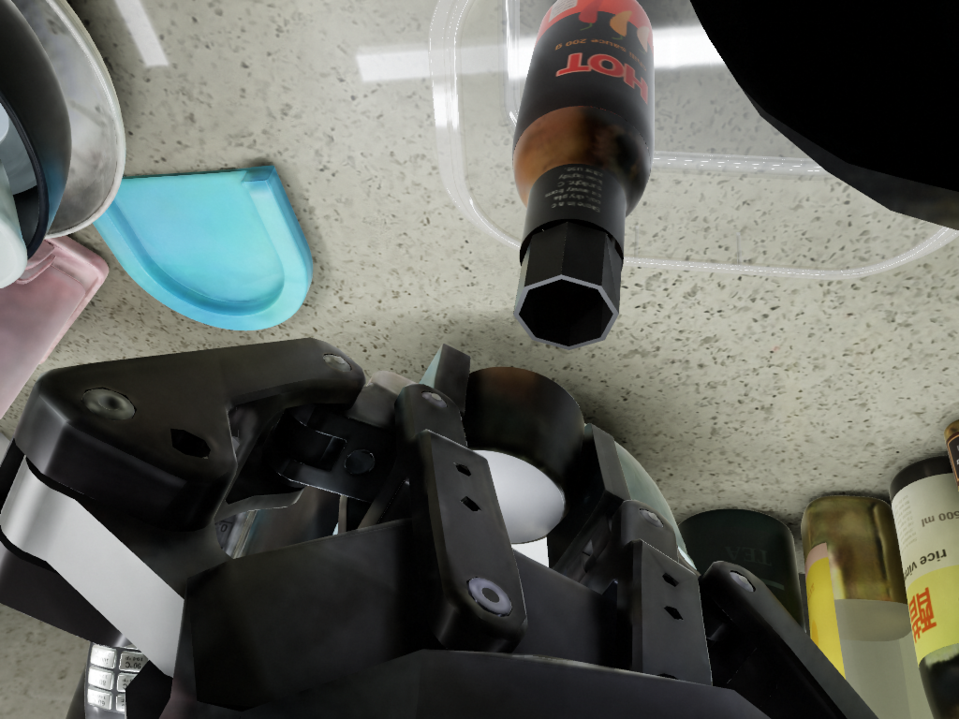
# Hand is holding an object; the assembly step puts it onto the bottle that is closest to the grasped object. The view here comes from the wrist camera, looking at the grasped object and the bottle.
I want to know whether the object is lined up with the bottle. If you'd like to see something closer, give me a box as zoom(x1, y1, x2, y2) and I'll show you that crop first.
zoom(320, 210, 690, 580)
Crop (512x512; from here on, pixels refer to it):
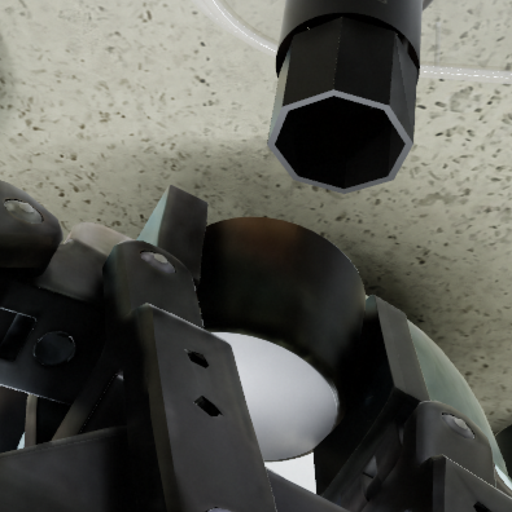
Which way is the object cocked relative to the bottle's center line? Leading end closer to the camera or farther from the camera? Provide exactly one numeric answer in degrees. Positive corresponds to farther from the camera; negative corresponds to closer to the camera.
7.2
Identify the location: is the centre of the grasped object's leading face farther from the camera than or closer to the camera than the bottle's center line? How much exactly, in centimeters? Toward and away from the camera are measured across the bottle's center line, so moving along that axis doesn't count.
closer, 0.03 cm
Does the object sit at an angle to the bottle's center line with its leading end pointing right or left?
right
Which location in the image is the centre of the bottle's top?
(338, 144)
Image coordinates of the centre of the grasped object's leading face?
(268, 288)
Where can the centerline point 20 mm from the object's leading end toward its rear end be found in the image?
(243, 376)
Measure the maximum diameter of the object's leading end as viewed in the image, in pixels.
196 px
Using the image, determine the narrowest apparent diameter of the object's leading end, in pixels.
135 px
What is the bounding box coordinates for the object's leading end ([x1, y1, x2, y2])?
[174, 214, 365, 355]
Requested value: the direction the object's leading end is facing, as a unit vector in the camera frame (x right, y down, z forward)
[0.23, -0.64, 0.73]
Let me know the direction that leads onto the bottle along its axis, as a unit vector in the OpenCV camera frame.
[0.15, -0.74, 0.65]
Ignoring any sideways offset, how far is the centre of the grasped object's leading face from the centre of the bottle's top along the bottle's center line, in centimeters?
3.73 cm
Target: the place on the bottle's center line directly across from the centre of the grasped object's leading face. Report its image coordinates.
(321, 297)
